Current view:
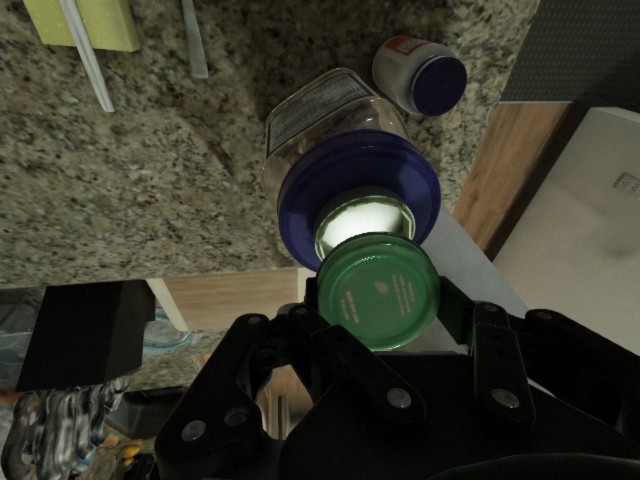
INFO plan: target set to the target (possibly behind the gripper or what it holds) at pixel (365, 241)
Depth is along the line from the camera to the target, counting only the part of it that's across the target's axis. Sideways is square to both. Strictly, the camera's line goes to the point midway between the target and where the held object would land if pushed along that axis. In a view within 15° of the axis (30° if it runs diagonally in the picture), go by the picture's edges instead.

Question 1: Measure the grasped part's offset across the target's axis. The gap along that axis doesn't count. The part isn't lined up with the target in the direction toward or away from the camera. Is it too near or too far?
Too far
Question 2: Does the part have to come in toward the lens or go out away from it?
in
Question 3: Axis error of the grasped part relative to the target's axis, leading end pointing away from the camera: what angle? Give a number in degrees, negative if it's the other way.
23
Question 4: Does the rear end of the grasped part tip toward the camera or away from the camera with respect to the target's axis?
toward
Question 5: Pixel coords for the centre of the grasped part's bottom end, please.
[374, 288]
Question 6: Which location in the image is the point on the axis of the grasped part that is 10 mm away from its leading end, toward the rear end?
[377, 297]
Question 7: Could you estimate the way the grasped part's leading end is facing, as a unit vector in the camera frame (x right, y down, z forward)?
[0.00, -0.33, 0.94]
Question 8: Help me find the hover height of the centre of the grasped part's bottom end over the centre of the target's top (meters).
0.0311 m
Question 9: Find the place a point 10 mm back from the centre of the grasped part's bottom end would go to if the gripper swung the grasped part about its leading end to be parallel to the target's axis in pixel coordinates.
[379, 301]
